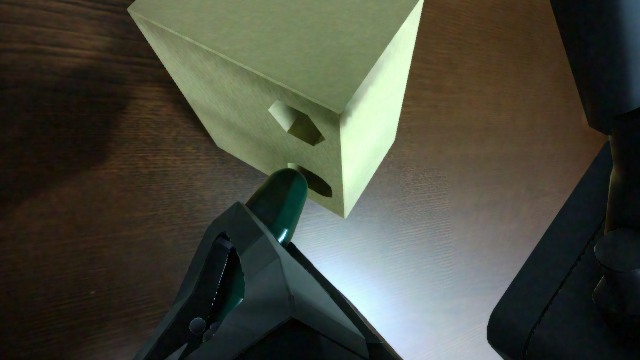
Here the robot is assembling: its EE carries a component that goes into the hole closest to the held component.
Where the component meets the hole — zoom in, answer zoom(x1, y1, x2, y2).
zoom(110, 50, 420, 360)
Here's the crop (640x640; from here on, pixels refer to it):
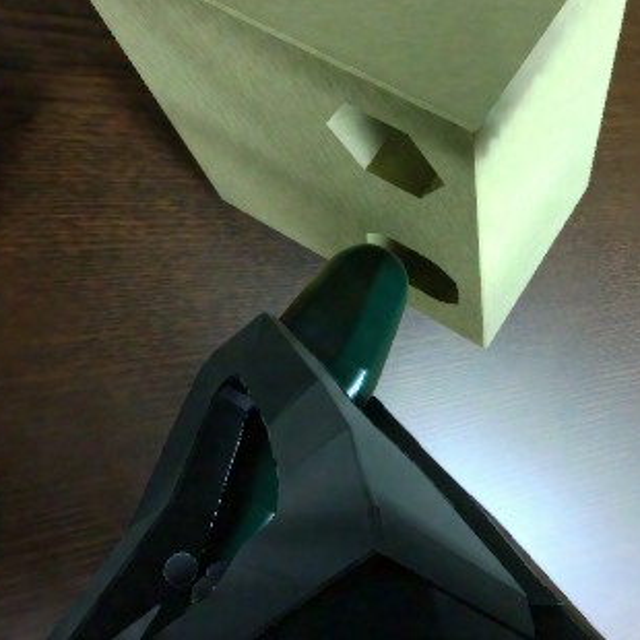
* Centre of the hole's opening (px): [413, 269]
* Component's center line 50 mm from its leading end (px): [239, 510]
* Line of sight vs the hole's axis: 73 deg
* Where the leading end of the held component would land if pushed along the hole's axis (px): [393, 240]
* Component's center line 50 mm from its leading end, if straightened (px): [215, 495]
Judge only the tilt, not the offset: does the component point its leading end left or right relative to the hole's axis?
Left
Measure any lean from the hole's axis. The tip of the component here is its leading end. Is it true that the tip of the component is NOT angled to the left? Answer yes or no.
no
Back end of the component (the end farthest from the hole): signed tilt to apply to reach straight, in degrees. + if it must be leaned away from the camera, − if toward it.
5°
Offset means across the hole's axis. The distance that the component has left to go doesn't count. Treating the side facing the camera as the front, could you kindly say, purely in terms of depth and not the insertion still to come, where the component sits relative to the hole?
In front of it
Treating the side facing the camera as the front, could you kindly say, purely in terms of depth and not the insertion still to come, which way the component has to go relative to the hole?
Toward the back
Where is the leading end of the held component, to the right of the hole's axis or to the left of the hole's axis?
Left
